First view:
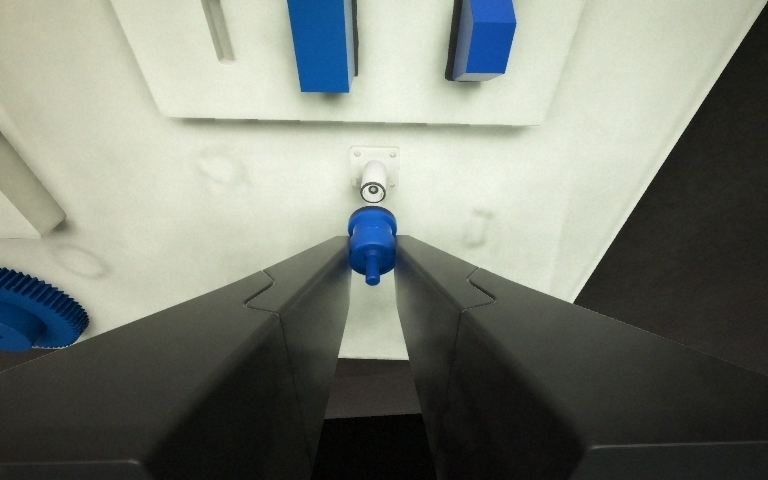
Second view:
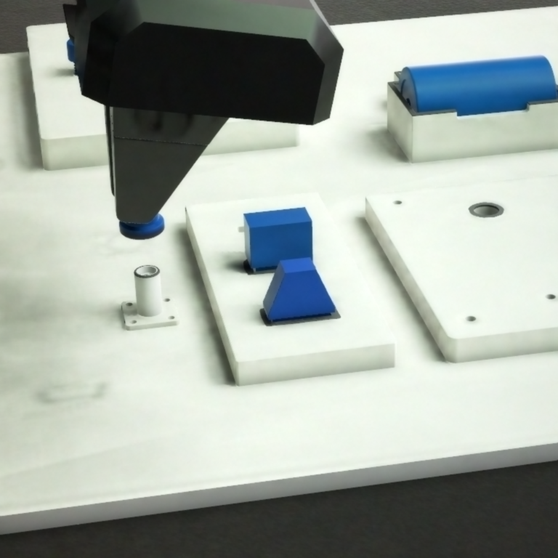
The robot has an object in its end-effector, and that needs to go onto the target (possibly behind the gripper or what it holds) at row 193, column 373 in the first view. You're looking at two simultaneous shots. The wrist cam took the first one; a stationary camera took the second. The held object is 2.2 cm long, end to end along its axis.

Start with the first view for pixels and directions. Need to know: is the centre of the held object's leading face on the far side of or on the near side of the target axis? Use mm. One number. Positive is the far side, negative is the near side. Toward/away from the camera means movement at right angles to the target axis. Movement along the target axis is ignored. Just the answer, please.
0.4
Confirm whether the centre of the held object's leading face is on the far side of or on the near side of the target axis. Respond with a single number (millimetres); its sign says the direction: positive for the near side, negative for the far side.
-0.4
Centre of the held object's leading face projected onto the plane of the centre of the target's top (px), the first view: [374, 194]
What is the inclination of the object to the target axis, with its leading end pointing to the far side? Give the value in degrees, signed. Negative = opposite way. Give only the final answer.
-1
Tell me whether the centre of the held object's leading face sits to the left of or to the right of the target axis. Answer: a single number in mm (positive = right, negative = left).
0.6
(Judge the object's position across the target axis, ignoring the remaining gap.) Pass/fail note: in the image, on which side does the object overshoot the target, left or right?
Right
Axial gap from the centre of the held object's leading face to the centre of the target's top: 15.0 mm
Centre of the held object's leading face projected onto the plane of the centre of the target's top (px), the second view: [145, 271]
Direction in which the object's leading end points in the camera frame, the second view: [0.03, 0.86, 0.51]
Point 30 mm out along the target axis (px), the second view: [140, 185]
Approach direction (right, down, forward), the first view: [0.03, -0.67, 0.74]
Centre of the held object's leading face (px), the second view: [142, 229]
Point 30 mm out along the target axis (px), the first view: [367, 259]
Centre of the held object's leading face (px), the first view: [372, 223]
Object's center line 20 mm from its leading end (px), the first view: [372, 275]
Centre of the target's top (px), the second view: [146, 270]
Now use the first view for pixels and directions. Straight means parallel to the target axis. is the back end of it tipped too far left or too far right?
right
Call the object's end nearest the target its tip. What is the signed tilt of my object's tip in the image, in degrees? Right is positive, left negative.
-3°
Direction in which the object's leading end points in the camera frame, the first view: [-0.03, -0.68, 0.73]
